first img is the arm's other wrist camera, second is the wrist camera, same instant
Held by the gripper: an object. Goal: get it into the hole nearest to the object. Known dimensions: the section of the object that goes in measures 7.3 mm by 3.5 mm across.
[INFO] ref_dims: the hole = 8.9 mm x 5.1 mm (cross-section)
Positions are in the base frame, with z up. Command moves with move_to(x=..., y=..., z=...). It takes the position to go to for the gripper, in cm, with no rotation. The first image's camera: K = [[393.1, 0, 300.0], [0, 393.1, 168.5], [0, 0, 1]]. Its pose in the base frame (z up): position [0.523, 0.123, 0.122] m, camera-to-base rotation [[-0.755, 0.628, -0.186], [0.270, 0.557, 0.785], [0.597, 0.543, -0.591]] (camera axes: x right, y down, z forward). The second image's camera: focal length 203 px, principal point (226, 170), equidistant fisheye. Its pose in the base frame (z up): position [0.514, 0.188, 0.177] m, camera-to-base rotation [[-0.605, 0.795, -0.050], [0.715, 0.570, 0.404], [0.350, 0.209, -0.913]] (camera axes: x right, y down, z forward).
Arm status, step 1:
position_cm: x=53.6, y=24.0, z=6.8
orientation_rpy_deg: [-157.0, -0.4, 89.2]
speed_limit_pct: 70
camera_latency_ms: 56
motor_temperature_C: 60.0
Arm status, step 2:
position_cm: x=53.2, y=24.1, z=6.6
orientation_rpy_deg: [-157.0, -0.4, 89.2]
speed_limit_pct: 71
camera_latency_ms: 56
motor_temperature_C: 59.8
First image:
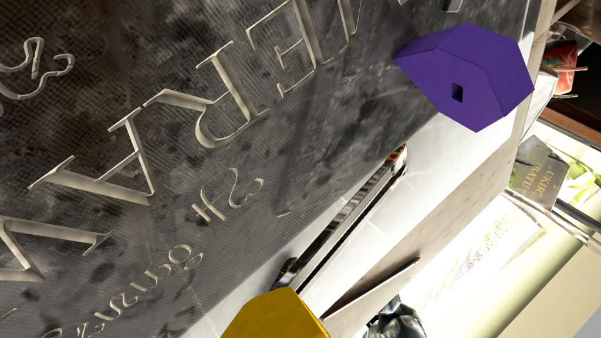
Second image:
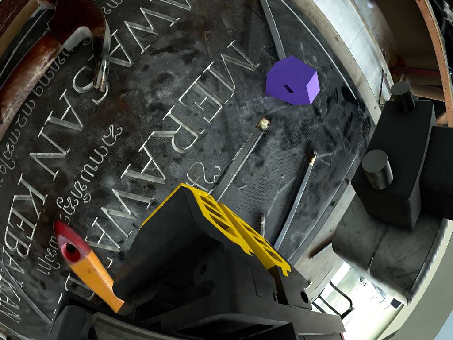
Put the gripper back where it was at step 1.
move_to(x=53.6, y=24.0, z=6.8)
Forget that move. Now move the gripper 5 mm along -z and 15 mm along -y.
move_to(x=53.2, y=22.6, z=6.1)
